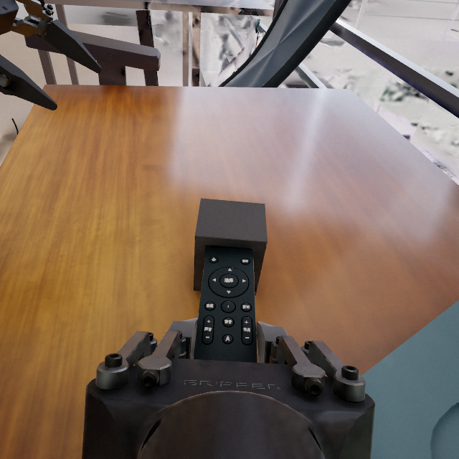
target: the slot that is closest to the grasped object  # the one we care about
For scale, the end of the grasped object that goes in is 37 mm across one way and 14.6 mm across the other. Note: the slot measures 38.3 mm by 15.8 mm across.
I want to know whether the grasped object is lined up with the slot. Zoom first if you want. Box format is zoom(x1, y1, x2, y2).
zoom(130, 210, 320, 400)
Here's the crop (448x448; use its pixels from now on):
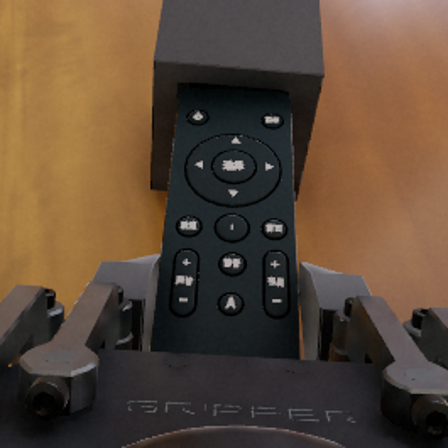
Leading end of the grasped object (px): [234, 105]
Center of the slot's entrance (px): [232, 102]
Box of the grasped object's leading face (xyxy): [182, 88, 286, 121]
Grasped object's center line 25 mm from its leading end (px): [232, 160]
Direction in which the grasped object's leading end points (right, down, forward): [0.03, -0.64, 0.77]
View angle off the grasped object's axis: 44 degrees
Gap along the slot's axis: 1.1 mm
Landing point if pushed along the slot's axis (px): [234, 102]
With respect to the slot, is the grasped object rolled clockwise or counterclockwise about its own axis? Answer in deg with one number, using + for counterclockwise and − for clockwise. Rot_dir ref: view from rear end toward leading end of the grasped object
+3
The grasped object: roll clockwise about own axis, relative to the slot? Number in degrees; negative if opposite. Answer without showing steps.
-3
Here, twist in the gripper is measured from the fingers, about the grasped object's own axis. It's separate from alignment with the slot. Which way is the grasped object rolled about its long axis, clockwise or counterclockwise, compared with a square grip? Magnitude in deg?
2 degrees counterclockwise
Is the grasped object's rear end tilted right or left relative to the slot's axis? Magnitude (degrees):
0 degrees
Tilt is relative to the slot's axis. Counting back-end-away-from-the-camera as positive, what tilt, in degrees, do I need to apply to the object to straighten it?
2 degrees
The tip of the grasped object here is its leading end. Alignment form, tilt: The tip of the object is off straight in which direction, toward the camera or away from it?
The tip is off straight by 2° away from the camera.
